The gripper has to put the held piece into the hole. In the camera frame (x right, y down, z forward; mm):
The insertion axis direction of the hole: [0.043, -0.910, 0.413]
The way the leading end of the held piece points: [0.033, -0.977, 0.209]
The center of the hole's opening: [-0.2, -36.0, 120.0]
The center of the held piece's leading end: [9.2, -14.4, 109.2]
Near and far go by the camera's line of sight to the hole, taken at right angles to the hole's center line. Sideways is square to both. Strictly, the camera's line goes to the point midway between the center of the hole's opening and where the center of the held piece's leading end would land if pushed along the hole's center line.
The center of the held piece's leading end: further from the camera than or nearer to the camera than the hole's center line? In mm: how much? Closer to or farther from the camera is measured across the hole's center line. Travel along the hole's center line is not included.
0.7 mm nearer

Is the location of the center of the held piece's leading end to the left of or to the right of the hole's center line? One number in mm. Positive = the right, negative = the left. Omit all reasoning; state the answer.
10.4

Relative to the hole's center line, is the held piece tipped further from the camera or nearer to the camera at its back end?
further
